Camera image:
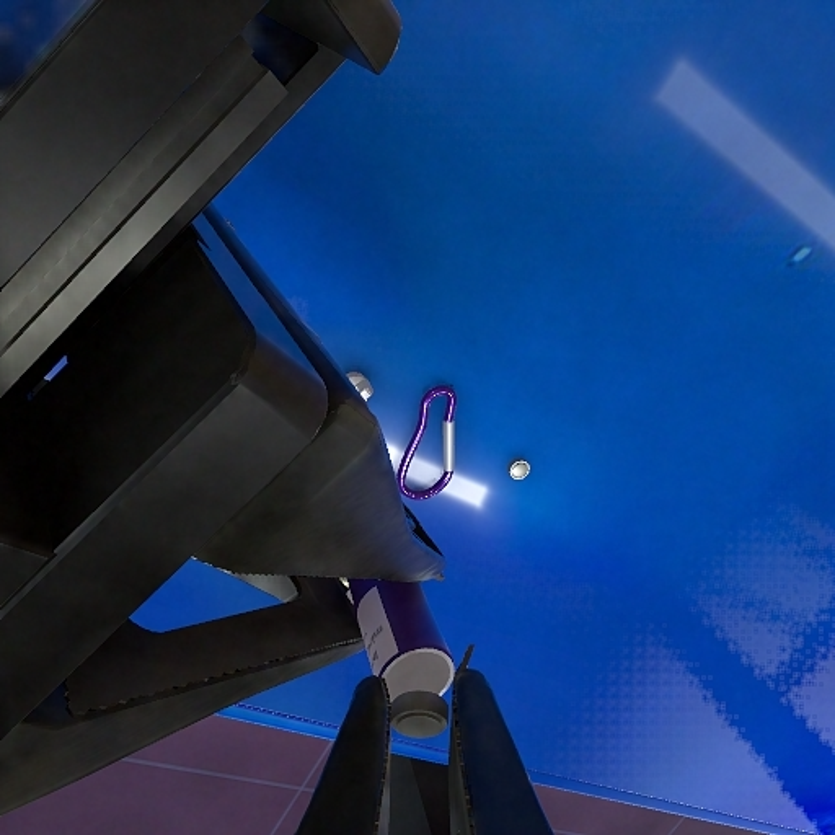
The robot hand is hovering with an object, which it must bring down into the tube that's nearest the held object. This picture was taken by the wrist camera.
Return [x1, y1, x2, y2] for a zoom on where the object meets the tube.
[320, 600, 490, 770]
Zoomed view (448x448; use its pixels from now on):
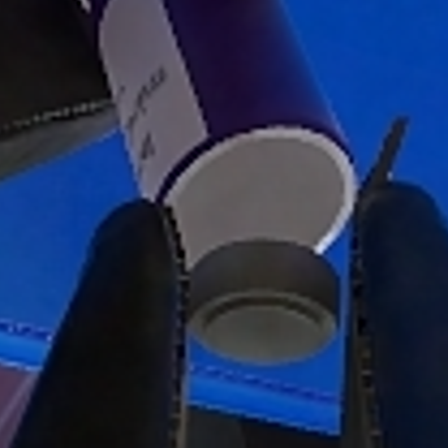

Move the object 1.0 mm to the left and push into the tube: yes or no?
No. That move goes the wrong way. Tilt the object's tail end 18° to the right and 10° nearer to the camera, pivoting on its leading end. Shift the object 1.0 mm to the right. Then push it straight in.
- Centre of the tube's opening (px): (258,207)
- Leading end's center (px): (264,277)
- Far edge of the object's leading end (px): (281,315)
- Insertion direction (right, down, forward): [-0.25, -0.40, 0.88]
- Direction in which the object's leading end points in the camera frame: [0.02, -0.61, 0.79]
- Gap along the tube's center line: 4.8 mm
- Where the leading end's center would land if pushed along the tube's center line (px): (243,213)
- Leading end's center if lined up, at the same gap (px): (279,270)
